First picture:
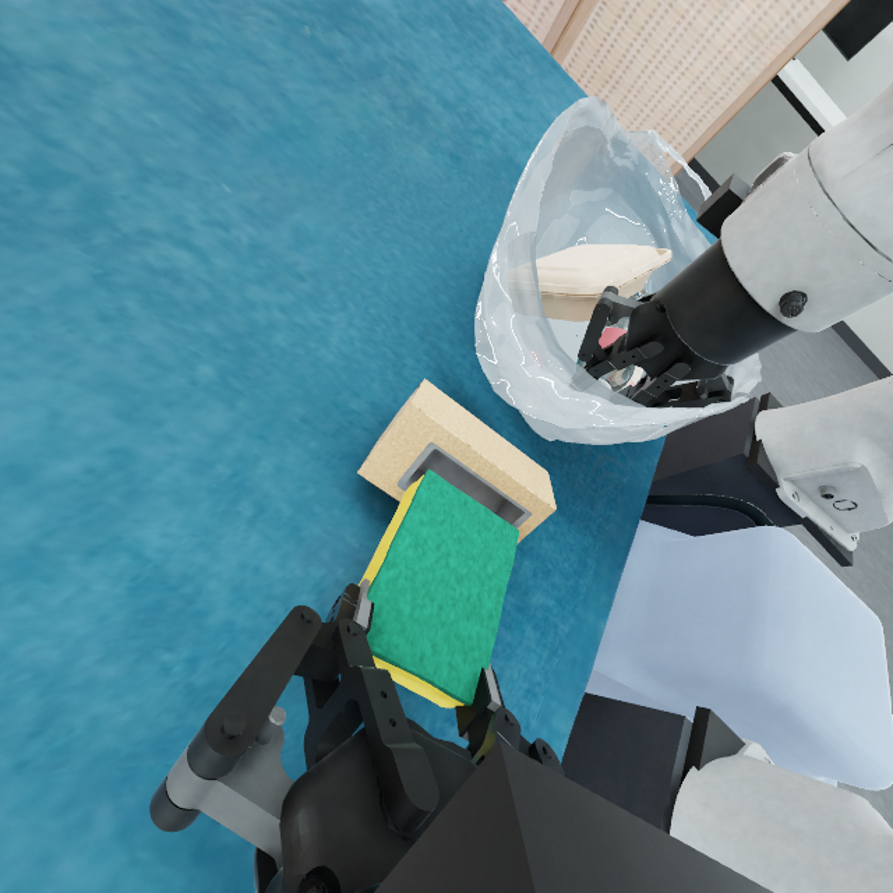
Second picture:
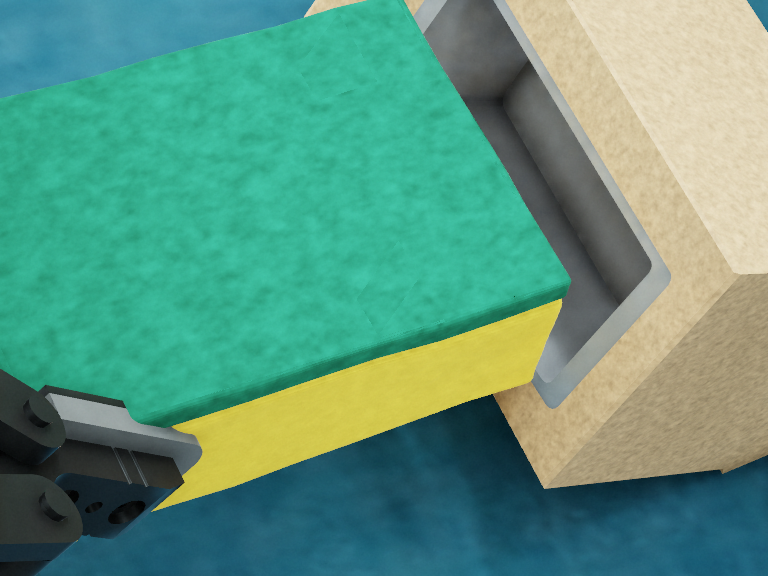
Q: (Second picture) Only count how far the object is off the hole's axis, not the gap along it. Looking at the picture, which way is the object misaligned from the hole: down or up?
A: Down
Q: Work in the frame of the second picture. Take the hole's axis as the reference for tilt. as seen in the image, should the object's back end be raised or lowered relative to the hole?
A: it should be raised.
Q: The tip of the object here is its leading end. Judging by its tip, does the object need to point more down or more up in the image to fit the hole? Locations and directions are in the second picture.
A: down
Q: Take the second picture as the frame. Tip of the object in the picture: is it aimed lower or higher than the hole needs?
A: higher
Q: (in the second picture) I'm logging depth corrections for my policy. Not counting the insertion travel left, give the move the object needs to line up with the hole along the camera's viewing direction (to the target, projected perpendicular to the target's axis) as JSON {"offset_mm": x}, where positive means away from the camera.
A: {"offset_mm": -0.8}
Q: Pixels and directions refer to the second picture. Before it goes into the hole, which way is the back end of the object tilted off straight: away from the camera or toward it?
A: The back end is tilted 17° away from the camera.
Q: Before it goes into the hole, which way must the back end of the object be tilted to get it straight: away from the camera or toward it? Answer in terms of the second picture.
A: The back end must be tilted 17° toward the camera.
